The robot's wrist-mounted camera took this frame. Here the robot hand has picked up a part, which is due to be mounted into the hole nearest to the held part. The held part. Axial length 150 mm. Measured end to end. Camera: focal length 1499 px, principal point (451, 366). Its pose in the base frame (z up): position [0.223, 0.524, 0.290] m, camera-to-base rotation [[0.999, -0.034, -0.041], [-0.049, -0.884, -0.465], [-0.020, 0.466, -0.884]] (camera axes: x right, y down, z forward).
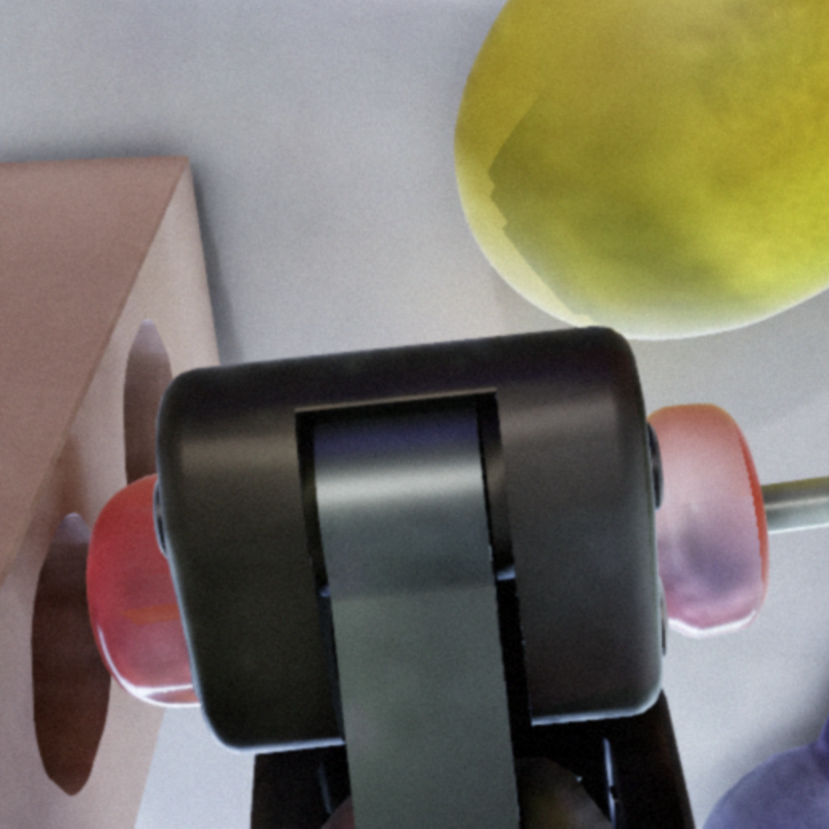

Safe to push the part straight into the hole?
No. Swing the part's rear end 6° down in the image, pivoting on its leading end. Move the part 6.5 mm down in the image. Then push it straight in.
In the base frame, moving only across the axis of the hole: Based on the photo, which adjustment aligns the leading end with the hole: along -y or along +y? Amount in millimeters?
-y, 4.4 mm
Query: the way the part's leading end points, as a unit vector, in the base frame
[-0.99, -0.08, 0.06]
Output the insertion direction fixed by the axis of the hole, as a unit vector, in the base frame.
[-1.00, 0.00, 0.00]
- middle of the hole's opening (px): (74, 652)
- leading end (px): (99, 598)
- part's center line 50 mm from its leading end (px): (497, 545)
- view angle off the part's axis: 74°
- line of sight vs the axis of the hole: 73°
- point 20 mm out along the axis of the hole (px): (236, 648)
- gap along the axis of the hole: 2.6 mm
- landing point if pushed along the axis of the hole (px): (78, 599)
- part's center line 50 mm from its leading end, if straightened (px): (500, 587)
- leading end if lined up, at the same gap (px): (96, 652)
